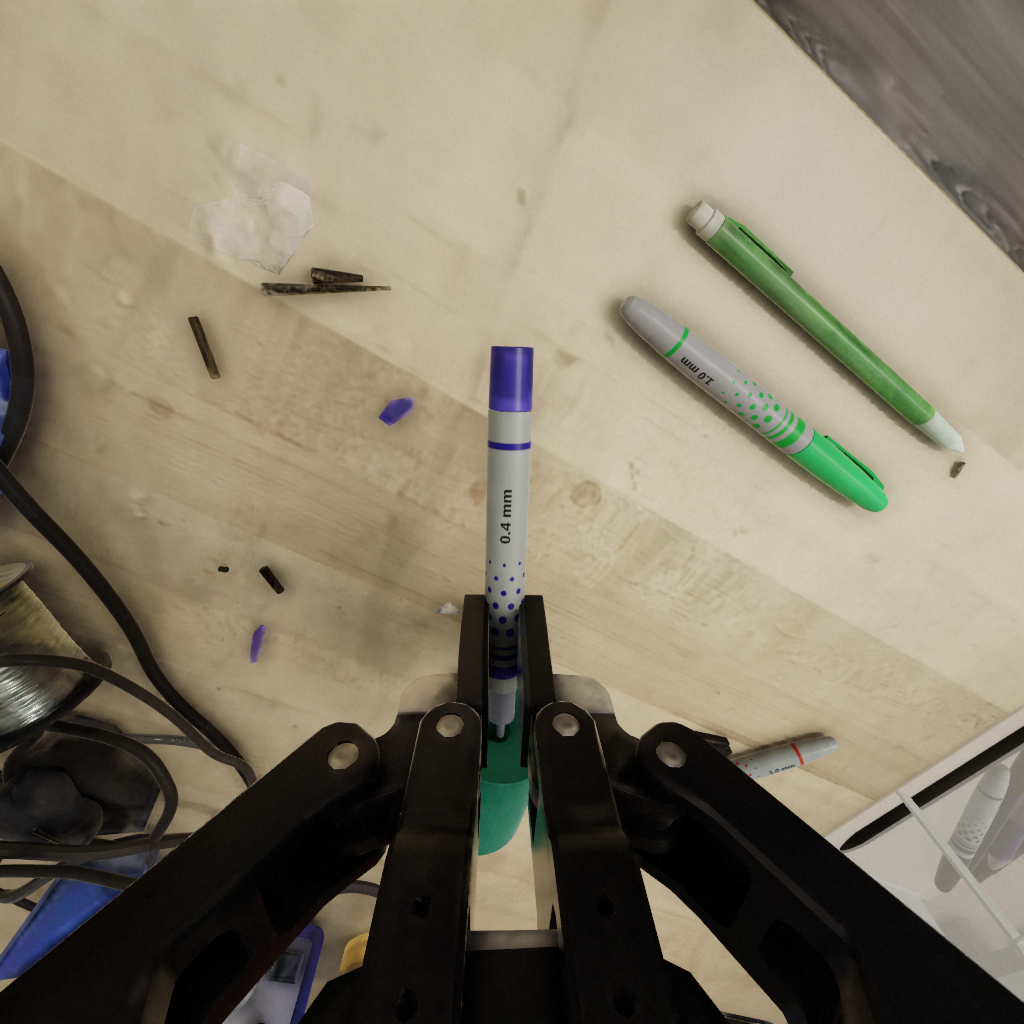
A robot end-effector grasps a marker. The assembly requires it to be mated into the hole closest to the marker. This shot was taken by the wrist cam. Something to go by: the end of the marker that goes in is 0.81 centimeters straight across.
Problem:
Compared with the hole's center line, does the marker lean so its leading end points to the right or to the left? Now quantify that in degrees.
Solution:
Right, 13.3°
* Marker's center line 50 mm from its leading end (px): [504, 592]
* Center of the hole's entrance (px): [496, 729]
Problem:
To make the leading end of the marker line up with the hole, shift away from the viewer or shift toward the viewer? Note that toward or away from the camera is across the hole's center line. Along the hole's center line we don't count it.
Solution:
Away
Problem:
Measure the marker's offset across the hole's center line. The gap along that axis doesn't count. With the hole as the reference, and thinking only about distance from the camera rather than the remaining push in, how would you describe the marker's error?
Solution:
Closer to the camera than the target
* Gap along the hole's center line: 0.9 mm
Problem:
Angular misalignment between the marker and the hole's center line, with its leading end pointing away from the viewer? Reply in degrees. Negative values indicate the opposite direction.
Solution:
-4.3
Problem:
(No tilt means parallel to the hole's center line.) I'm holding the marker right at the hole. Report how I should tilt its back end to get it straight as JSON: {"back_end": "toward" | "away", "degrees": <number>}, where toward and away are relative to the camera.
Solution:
{"back_end": "toward", "degrees": 4.3}
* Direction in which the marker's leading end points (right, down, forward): [-0.03, 0.94, 0.33]
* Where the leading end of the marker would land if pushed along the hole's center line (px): [499, 738]
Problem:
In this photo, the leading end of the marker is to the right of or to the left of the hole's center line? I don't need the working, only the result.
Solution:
Right
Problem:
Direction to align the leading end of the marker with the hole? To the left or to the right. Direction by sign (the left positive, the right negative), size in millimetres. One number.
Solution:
1.7
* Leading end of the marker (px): [500, 736]
